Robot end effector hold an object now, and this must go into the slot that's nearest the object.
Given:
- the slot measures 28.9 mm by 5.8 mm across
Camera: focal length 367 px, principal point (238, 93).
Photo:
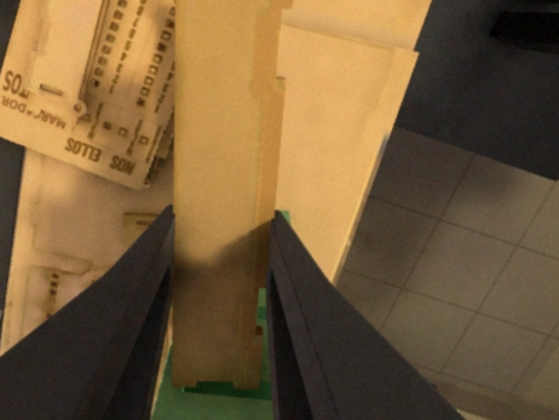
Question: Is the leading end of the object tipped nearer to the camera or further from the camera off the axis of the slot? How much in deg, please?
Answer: further, 1°
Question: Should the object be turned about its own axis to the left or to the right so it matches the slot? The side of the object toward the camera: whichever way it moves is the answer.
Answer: left
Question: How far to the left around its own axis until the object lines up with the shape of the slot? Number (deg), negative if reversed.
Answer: 3
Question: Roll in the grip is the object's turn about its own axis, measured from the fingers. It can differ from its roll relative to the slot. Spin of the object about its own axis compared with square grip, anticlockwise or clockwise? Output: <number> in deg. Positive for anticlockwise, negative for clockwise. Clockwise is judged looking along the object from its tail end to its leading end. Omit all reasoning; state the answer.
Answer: 0
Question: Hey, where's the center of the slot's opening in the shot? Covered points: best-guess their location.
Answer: (230, 386)
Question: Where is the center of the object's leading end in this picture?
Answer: (215, 383)
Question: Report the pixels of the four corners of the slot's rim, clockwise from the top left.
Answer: (184, 372), (277, 381), (278, 401), (180, 391)
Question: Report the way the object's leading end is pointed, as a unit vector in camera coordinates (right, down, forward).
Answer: [-0.05, 0.97, 0.25]
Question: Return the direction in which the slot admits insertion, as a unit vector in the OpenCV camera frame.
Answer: [-0.06, 0.97, 0.23]
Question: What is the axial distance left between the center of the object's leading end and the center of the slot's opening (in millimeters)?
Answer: 1 mm
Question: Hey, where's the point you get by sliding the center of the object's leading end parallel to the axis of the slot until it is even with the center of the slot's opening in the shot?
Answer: (215, 386)
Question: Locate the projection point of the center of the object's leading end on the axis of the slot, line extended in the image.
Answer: (230, 382)
